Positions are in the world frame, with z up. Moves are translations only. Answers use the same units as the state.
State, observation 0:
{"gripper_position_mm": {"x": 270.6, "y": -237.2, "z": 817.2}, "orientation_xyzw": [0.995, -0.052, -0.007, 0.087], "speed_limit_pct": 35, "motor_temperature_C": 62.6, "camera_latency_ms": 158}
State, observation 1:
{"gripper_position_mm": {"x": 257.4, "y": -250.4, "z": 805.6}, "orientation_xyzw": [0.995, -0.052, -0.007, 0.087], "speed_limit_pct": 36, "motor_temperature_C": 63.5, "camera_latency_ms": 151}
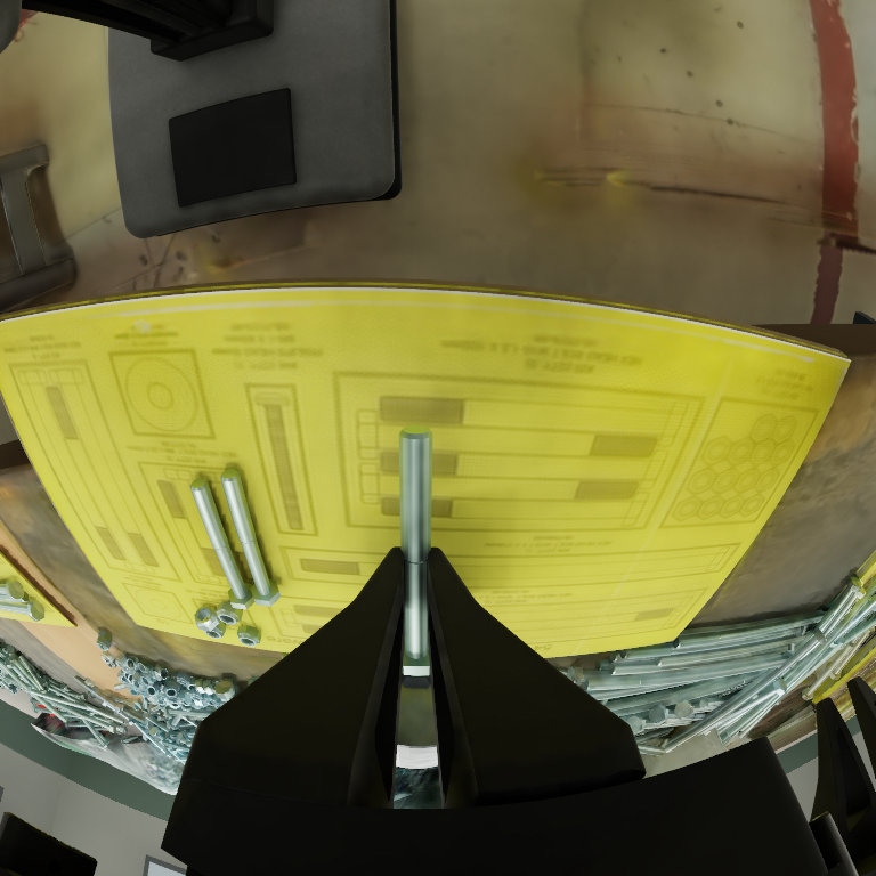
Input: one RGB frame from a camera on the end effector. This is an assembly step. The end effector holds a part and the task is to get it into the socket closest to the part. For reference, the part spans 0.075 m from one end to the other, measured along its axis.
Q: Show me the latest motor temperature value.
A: 63.5 C
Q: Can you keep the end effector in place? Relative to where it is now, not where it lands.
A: {"x": 0.0, "y": 0.0, "z": 0.0}
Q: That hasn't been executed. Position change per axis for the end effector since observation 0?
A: {"x": -13.2, "y": -13.2, "z": -11.6}
